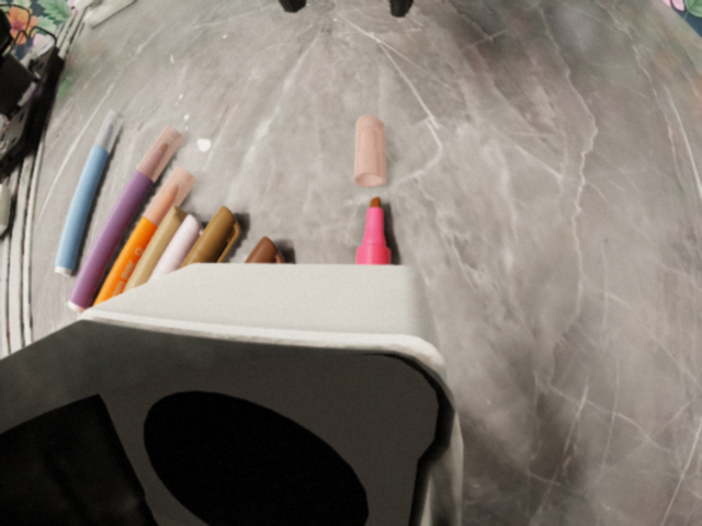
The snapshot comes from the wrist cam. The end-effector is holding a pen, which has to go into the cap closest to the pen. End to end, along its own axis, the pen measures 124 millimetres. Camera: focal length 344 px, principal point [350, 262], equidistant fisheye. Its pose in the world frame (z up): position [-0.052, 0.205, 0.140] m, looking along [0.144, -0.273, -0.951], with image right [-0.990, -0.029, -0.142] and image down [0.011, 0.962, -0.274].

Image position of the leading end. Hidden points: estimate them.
[376, 196]

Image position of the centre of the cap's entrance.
[369, 180]

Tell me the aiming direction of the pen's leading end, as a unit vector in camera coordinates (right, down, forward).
[0.06, -0.96, 0.28]

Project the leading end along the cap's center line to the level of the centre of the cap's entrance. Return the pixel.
[376, 180]

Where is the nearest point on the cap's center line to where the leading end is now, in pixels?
[368, 196]

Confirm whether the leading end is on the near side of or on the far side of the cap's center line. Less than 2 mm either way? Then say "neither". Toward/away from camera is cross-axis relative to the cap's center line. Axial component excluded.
neither

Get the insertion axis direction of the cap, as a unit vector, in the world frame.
[0.00, -1.00, 0.01]

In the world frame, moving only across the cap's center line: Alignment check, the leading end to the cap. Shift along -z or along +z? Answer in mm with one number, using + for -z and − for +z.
-0.6

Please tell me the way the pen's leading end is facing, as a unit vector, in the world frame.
[-0.03, -1.00, -0.01]

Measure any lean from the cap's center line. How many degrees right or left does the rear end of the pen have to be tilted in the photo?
1.9° right.

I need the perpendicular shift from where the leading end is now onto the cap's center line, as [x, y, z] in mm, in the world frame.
[3.6, 0.0, 0.6]
